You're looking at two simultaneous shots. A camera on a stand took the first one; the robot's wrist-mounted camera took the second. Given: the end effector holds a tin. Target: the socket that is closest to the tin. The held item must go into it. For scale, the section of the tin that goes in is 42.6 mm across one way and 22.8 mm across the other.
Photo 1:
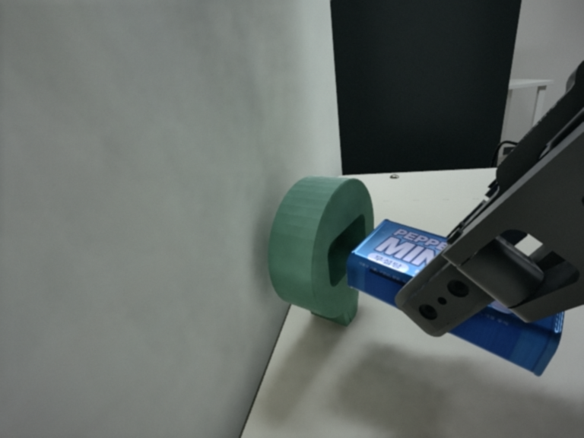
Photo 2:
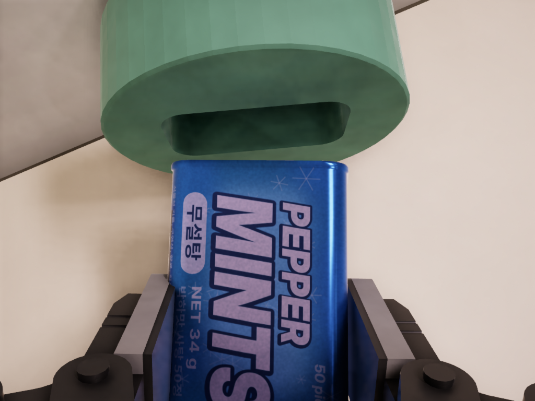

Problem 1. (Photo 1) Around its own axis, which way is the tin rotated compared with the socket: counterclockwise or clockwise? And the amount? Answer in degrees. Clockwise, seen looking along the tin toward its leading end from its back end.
Counterclockwise, 7°
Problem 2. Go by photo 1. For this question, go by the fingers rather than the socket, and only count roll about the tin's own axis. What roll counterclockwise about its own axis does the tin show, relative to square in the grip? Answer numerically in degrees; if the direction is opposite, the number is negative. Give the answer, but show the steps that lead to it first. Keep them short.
Across its leading end, its midline runs from [367, 267] to [368, 233]
Square in the fingers, that would run from [366, 269] to [370, 232]
So it's rolled about 9° counterclockwise
Final answer: 9
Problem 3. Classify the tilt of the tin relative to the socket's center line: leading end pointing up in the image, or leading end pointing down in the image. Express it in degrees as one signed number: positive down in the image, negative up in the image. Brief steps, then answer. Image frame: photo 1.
Leading end at [368, 251]
50 mm back along its center line: [473, 292]
If it were straight, that would be at [479, 274]
The difference has a component of 19.0 px down in the image
At about 2.34 px/mm, that's 19.0 / 2.34 = 8.1 mm
Its back end leans asin(8.1 / 50) = 9° that way, so its leading end points up in the image
Final answer: -9
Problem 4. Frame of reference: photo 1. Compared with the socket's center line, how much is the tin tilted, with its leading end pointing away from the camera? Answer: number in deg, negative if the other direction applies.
3
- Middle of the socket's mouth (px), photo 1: [349, 248]
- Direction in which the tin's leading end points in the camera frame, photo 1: [-0.74, -0.29, 0.60]
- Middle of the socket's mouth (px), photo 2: [257, 131]
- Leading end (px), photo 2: [262, 170]
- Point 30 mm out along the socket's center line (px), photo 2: [268, 246]
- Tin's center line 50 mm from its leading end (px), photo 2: [253, 380]
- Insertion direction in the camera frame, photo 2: [-0.09, -0.96, 0.28]
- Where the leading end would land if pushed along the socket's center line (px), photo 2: [258, 130]
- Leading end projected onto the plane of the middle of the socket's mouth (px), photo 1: [349, 247]
